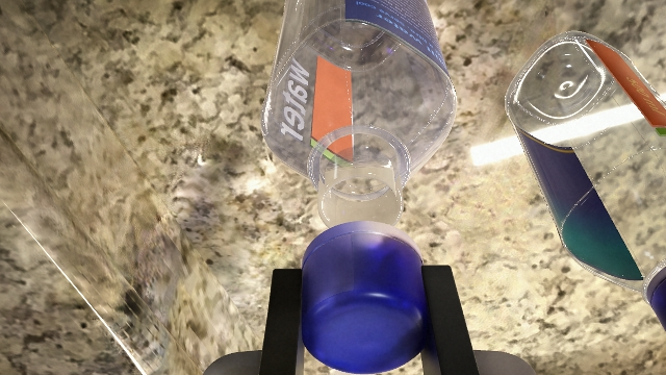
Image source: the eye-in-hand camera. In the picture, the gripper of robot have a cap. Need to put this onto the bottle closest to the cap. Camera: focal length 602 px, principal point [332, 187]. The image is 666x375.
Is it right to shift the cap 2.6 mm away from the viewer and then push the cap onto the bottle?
Yes. It's already straight, so go ahead.
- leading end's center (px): [362, 266]
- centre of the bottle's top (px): [360, 206]
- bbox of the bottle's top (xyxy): [317, 172, 403, 238]
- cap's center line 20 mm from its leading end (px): [365, 328]
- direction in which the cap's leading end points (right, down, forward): [0.00, -0.60, 0.80]
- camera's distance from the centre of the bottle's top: 17.7 cm
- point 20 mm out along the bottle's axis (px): [362, 254]
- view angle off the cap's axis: 44.7°
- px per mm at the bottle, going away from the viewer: 2.7
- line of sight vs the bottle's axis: 39.0°
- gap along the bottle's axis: 27.1 mm
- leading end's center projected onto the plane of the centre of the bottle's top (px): [359, 199]
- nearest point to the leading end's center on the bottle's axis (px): [363, 273]
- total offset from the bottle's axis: 2.6 mm
